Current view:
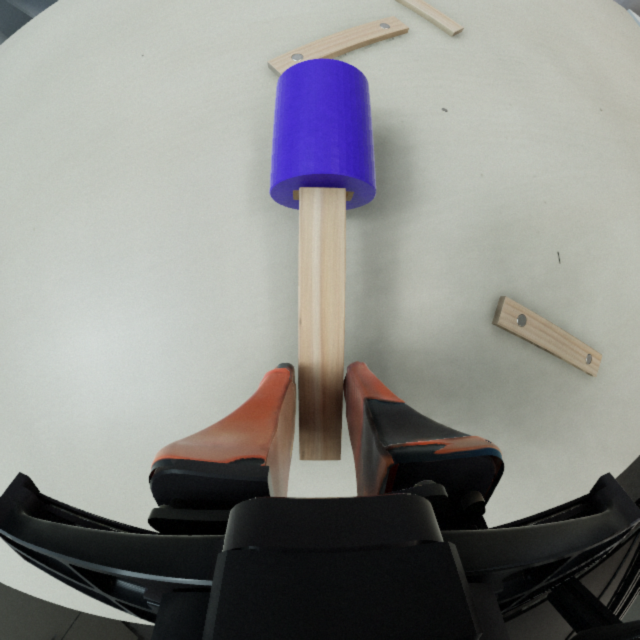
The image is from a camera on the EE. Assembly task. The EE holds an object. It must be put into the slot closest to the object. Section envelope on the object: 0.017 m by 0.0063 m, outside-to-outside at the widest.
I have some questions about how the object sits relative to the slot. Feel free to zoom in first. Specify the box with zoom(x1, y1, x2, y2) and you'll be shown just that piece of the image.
zoom(230, 160, 450, 380)
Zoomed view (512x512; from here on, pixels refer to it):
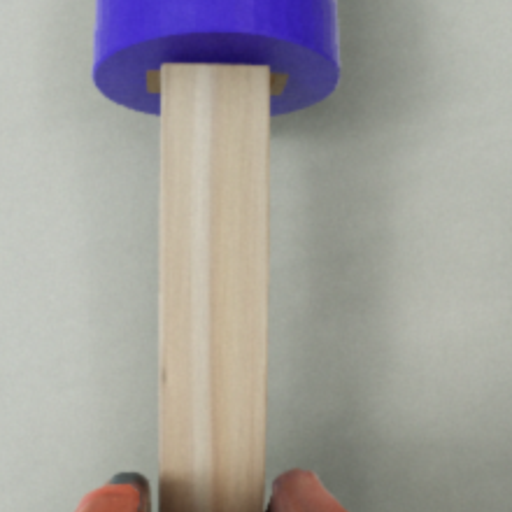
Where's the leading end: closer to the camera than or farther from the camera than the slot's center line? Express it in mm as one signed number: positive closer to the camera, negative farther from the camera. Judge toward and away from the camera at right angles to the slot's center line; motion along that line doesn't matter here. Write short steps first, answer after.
Leading end at [215, 68], slot at [216, 82]
Gap along the axis ≈ 0.5 mm
Pushed straight in, it lands at [215, 65]
Its miss has a component of 17.7 px closer to the camera
Scale that way ≈ 2.21 px/mm
Offset = 17.7 / 2.21 = 8.0 mm
Answer: 8.0
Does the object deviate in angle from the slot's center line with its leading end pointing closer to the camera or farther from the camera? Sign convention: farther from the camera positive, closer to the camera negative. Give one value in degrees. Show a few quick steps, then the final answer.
If it were straight, the object would be seen about 67° from end-on
It's seen about 73° from end-on
Its tail end leans 73 - 67 = 6° farther from the camera, so its leading end points closer to the camera
Answer: -6
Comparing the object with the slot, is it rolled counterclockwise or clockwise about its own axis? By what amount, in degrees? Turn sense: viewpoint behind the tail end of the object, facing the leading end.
3° counterclockwise
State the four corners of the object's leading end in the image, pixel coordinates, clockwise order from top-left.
[161, 62], [269, 63], [266, 74], [163, 73]
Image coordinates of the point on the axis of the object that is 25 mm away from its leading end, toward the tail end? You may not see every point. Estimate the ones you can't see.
[214, 219]
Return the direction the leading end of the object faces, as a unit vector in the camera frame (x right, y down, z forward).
[0.01, -0.99, -0.12]
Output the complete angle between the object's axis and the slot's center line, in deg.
6
